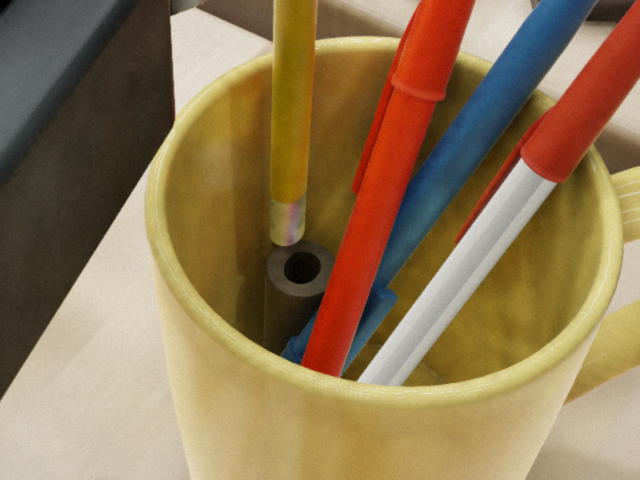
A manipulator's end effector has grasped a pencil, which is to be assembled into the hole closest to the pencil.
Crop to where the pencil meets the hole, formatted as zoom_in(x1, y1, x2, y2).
zoom_in(160, 130, 350, 320)
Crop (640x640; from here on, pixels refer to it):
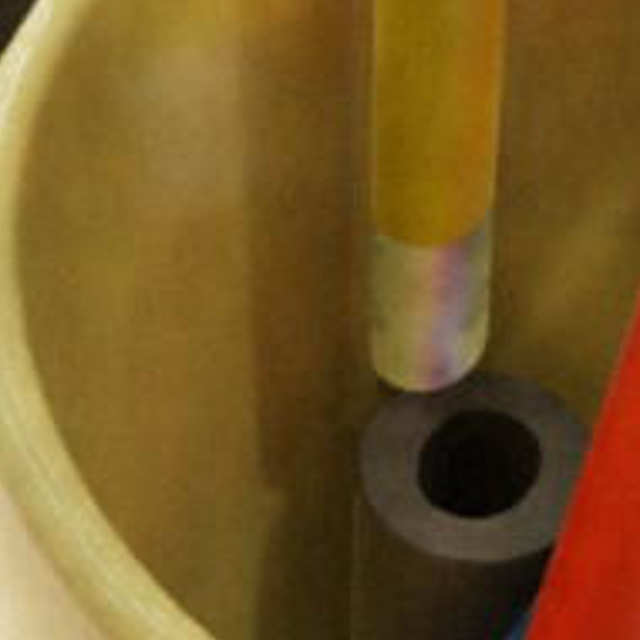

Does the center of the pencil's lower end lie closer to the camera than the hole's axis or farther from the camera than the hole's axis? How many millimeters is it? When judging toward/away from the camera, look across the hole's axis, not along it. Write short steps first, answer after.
Lower end at (427, 350), hole at (479, 464)
Gap along the axis ≈ 11.6 mm
Pushed straight in, it lands at (420, 458)
Its miss has a component of 1.4 px farther from the camera
Scale that way ≈ 11.7 px/mm
Offset = 1.4 / 11.7 = 0.1 mm
=> Farther, 0.1 mm

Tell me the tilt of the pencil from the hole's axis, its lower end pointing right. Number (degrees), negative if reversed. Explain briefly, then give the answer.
Lower end at (427, 350)
20 mm back along its center line: (434, 140)
If it were straight, that would be at (438, 141)
The difference has a component of 4.4 px left
At about 16.42 px/mm, that's 4.4 / 16.42 = 0.3 mm
Its rear end leans asin(0.3 / 20) = 1° that way, so its lower end points right
=> 1
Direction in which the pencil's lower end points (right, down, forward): [-0.05, 0.63, 0.77]
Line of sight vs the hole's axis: 38°
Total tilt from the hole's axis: 1°
